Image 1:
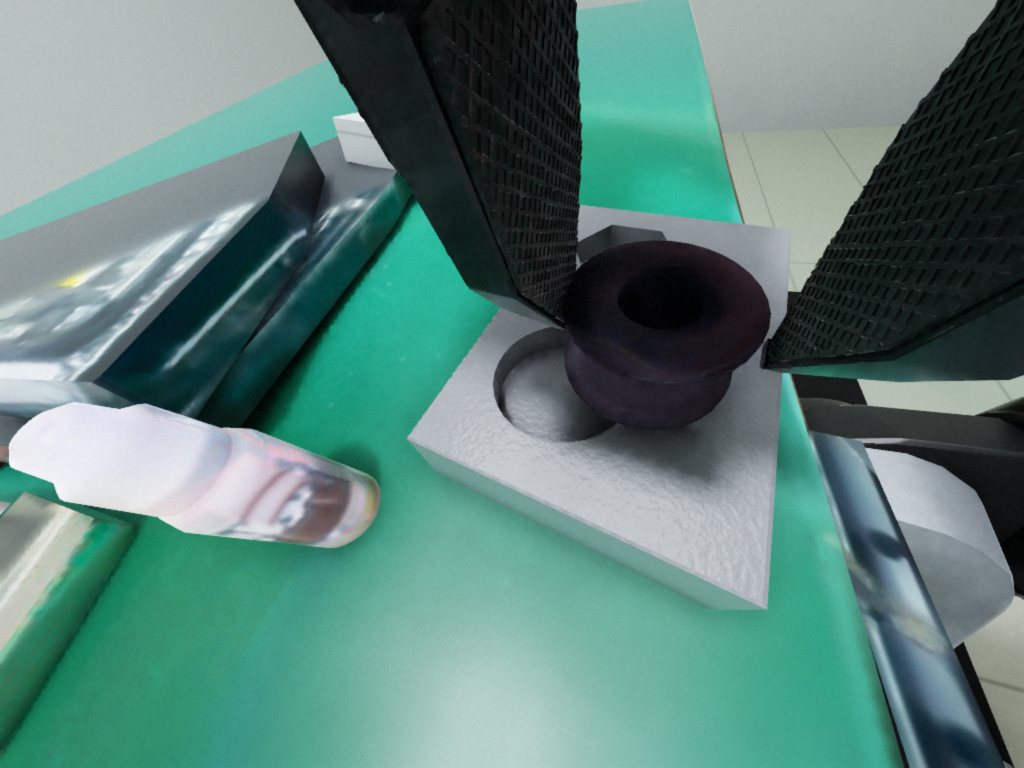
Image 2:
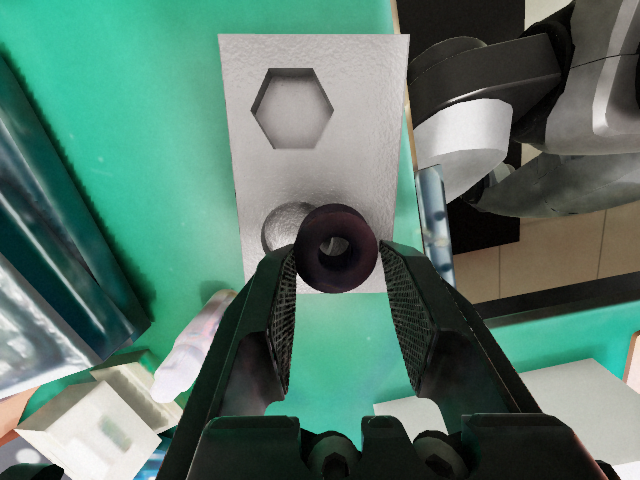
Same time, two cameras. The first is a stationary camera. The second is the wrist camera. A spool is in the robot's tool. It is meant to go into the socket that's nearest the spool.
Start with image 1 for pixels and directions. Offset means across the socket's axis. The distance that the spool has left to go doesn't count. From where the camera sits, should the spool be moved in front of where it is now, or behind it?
behind

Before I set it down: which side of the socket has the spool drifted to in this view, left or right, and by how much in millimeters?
Right, 17.4 millimeters

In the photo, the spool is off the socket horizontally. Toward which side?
The right side

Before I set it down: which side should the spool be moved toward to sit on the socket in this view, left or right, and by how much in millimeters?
Left, 17.4 millimeters
